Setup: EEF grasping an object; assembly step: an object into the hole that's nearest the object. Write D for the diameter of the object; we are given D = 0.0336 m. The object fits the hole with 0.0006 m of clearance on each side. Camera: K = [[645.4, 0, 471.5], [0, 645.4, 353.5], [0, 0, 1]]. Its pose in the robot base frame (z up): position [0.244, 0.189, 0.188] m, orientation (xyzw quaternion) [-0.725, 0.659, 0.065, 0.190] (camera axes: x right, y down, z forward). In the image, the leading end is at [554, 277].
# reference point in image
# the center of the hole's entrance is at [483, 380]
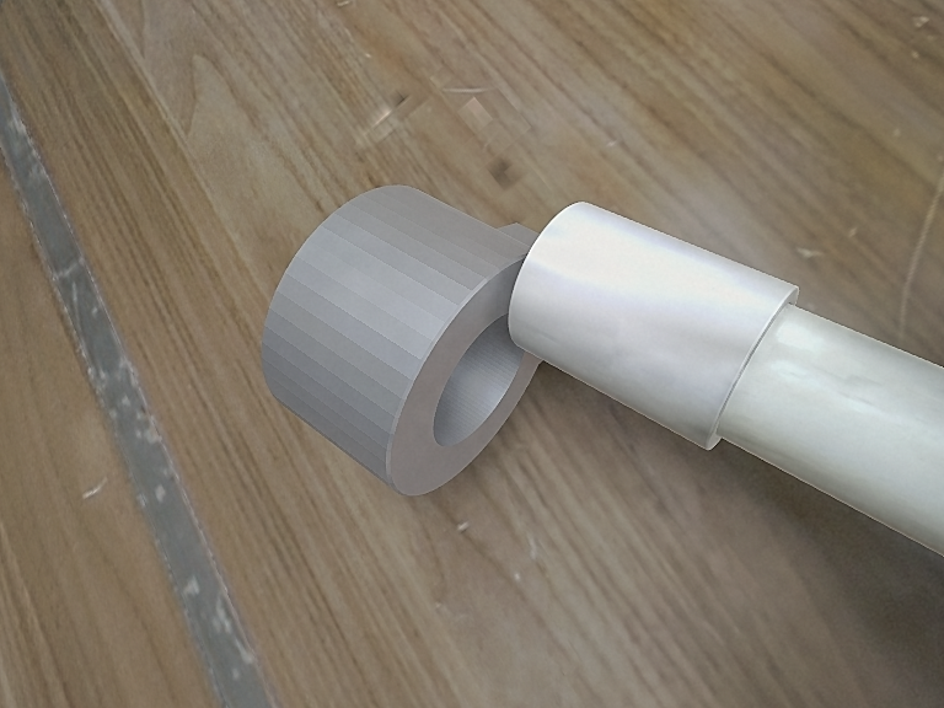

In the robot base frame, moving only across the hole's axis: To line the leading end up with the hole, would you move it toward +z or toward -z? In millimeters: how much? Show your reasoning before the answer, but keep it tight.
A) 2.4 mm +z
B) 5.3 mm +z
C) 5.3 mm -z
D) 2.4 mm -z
Move toward the bottom of the picture ≈ 27.4 mm, along [-0.90, 0.44, -0.05]
Move away from the viewer ≈ 3.9 mm, along [0.05, -0.02, -1.00]
z: 27.4 × -0.05 + 3.9 × -1.0 = -5.3 mm
So: C

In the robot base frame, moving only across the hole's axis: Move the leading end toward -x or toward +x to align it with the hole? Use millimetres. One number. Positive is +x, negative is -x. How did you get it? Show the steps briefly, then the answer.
Move toward the bottom of the picture ≈ 27.4 mm, along [-0.90, 0.44, -0.05]
Move away from the viewer ≈ 3.9 mm, along [0.05, -0.02, -1.00]
x: 27.4 × -0.9 + 3.9 × 0.05 = -24.5 mm
So: -24.5

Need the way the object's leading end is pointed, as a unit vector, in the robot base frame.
[0.41, 0.91, -0.07]

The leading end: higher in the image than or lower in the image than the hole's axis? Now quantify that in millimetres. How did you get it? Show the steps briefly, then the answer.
Leading end at [554, 277], hole at [483, 380]
Gap along the axis ≈ 3.8 mm
Pushed straight in, it lands at [540, 269]
Its miss has a component of 124.3 px toward the top of the picture
Scale that way ≈ 4.53 px/mm
Offset = 124.3 / 4.53 = 27.4 mm
So: higher, 27.4 mm

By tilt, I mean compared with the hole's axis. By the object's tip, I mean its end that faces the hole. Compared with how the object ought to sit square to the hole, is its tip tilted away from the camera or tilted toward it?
Away from the camera

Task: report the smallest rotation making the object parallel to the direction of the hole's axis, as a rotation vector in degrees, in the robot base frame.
[4, -2, -1]

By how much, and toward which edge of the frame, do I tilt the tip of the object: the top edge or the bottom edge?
2° toward the top edge

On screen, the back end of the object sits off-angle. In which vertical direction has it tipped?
Up
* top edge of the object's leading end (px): [593, 207]
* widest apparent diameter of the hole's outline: 155 px
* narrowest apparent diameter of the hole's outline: 56 px
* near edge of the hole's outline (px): [452, 371]
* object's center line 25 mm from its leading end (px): [660, 326]
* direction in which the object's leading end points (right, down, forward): [-0.77, -0.45, 0.46]
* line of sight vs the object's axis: 66°
